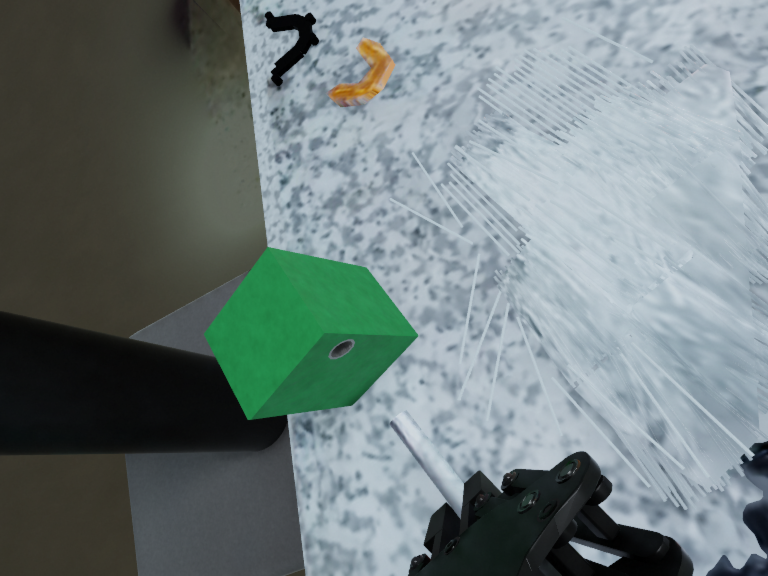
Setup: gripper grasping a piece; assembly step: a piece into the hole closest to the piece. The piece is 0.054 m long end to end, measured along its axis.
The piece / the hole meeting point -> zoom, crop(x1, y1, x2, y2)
crop(240, 310, 490, 560)
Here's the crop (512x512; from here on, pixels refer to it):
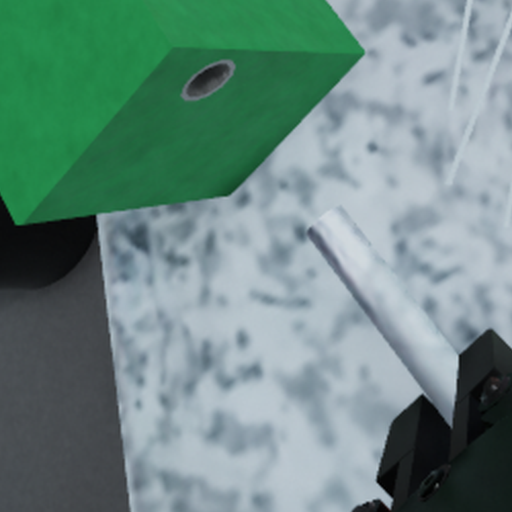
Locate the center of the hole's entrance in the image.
(208, 80)
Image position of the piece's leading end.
(324, 220)
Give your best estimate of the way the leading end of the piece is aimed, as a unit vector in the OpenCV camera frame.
[-0.59, -0.68, 0.43]
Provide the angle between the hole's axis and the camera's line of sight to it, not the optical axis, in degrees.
65°
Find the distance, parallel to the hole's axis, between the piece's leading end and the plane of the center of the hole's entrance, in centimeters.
3.08 cm
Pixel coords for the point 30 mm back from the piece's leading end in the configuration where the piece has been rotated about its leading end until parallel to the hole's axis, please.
(429, 375)
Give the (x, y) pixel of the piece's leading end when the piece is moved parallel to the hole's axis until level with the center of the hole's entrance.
(232, 84)
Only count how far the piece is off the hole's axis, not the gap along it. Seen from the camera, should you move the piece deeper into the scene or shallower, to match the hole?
Shallower
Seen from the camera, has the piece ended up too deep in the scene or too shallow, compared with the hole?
Too deep
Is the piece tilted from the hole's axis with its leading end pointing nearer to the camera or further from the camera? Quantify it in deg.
Nearer, 2°
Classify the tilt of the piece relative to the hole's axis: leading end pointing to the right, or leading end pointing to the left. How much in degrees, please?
Left, 3°
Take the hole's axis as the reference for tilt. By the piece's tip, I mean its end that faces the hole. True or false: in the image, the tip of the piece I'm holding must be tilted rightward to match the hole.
True
